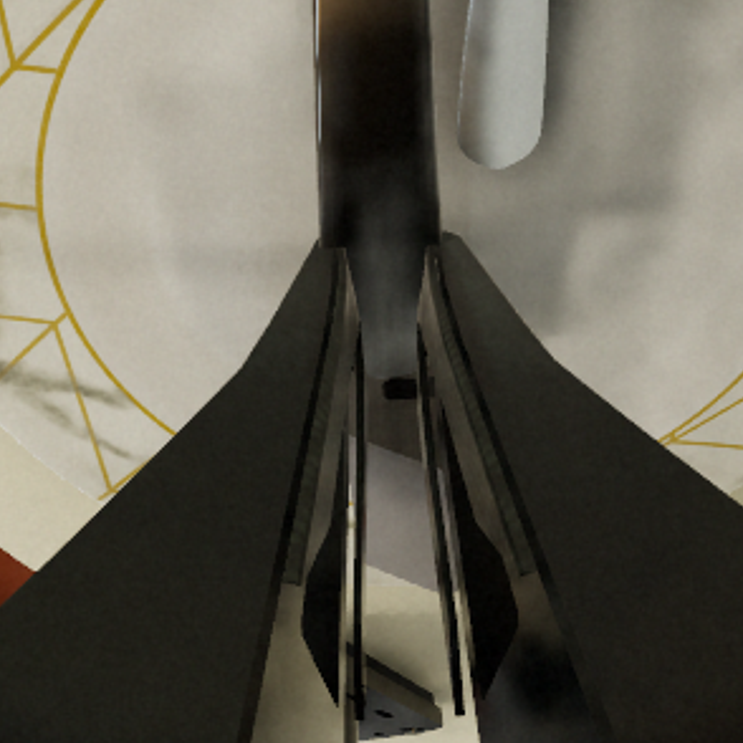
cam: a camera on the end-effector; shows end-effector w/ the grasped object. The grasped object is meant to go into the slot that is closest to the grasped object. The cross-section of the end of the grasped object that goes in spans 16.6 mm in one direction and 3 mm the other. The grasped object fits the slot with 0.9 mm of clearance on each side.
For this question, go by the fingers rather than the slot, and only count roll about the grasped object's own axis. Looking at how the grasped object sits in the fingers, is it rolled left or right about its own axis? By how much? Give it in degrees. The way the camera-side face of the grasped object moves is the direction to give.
Left, 0.6°
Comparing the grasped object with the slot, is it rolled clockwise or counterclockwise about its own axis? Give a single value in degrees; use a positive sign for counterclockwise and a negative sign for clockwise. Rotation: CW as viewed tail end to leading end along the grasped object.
-0.4
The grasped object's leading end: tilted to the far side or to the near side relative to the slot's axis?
Far side
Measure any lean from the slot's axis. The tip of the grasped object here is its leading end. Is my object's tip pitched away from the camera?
Yes.
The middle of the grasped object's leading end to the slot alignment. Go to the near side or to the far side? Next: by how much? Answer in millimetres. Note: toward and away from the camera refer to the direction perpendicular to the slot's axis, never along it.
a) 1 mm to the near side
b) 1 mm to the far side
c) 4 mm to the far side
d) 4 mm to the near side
c
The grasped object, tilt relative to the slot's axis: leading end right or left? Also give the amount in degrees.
Left, 0.4°
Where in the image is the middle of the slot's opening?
(439, 386)
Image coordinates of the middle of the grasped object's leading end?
(387, 371)
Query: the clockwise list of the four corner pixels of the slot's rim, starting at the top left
(382, 379), (494, 371), (498, 392), (383, 400)
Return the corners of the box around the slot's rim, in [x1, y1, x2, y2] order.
[382, 371, 498, 400]
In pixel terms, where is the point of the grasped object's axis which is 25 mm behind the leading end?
(380, 244)
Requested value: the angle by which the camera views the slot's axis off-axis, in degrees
42.4°
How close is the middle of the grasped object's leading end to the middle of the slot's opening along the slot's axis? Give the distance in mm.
8 mm
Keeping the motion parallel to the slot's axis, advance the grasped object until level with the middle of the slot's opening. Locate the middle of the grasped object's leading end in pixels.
(389, 404)
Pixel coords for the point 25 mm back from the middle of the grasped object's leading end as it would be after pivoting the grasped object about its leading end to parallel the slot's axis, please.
(379, 239)
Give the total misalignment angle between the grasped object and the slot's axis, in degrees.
2.6°
